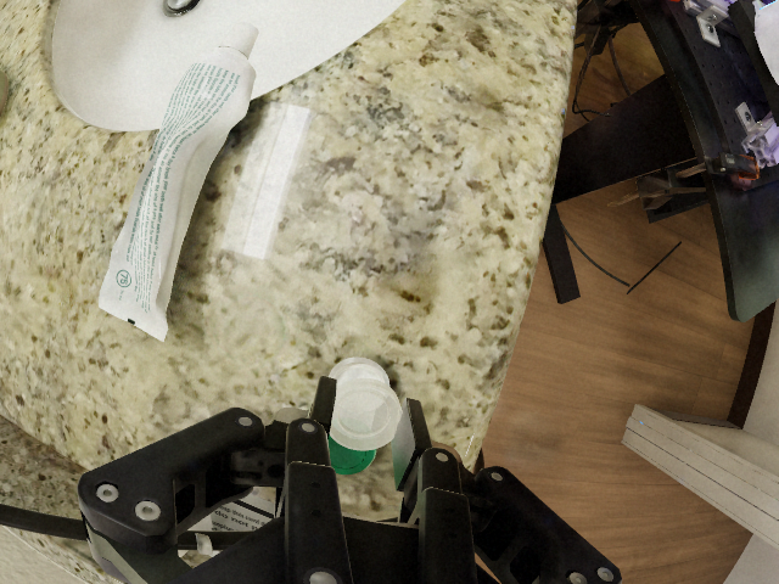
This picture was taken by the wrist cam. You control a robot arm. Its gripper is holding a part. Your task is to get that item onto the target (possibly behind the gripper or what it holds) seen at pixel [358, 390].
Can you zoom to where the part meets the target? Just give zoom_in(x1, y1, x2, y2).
zoom_in(290, 320, 430, 460)
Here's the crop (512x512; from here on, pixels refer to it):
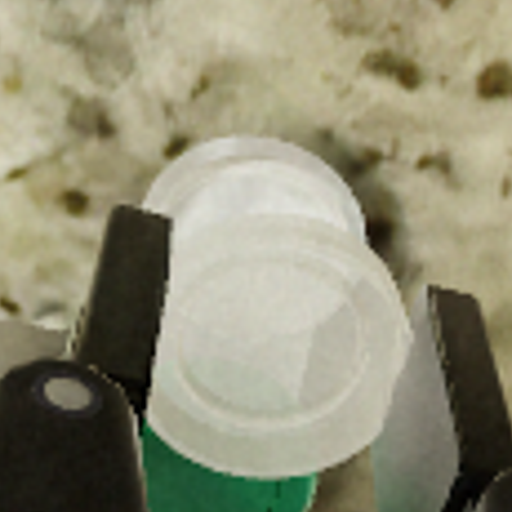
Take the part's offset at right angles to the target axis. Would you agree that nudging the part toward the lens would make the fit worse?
Yes
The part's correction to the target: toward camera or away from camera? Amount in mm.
Away from camera, 1 mm.
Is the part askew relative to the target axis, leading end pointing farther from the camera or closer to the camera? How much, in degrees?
10° closer
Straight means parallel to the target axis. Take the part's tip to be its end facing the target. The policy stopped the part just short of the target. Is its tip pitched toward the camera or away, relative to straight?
Its tip is pitched toward the camera.
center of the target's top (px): (250,257)
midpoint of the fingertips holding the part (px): (274,318)
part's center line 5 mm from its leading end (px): (270,353)
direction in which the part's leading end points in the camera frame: [-0.07, -0.23, 0.97]
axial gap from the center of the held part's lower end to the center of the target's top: 31 mm
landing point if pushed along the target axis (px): (271,251)
